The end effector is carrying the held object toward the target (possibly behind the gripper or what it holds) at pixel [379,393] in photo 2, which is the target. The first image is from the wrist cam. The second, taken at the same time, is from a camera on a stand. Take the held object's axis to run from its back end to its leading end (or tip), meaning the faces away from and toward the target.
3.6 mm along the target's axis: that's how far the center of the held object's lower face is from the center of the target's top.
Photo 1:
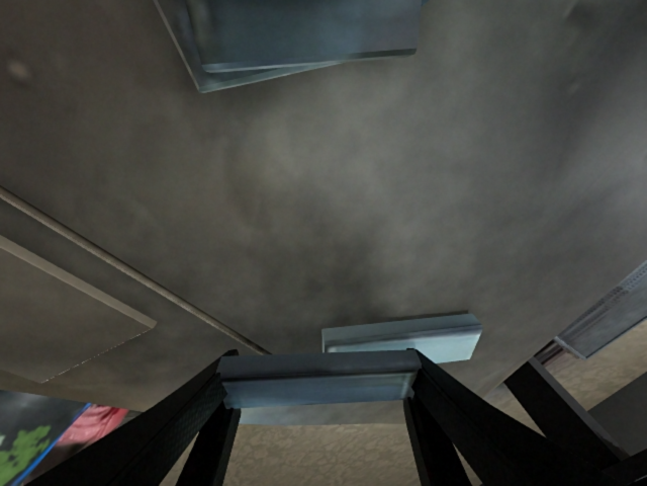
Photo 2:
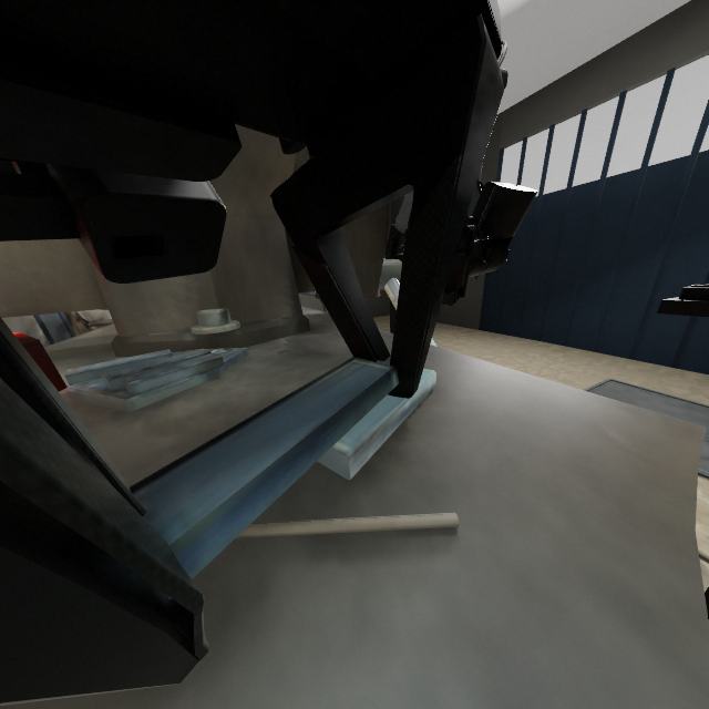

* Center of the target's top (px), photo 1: (402, 353)
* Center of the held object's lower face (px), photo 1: (319, 370)
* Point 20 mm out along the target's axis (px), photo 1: (429, 410)
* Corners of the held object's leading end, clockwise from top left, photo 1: (221, 356), (414, 348), (405, 382), (231, 390)
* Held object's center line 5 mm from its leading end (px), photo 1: (320, 384)
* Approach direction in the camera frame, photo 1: [-0.13, -0.49, 0.86]
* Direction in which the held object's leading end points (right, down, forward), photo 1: [-0.05, -0.48, 0.87]
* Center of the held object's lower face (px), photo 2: (306, 431)
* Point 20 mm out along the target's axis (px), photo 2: (378, 337)
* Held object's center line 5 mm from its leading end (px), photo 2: (302, 414)
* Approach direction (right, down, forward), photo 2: [0.05, 0.95, 0.31]
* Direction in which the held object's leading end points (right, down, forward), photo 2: [0.11, 0.93, 0.36]
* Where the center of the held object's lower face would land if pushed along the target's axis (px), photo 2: (308, 443)
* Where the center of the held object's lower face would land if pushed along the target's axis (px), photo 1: (318, 360)
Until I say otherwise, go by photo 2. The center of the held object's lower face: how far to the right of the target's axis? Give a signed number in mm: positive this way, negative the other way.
-22
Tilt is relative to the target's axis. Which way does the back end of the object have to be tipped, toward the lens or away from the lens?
Away from the lens
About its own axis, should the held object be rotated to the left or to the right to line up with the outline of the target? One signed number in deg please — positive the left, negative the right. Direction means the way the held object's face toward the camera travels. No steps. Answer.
-1
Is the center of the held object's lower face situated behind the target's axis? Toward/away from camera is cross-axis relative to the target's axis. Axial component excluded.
No
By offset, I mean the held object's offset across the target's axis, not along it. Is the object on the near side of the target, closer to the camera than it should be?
Yes
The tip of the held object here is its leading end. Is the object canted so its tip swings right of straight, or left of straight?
Right
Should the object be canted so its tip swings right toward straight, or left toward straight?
Left
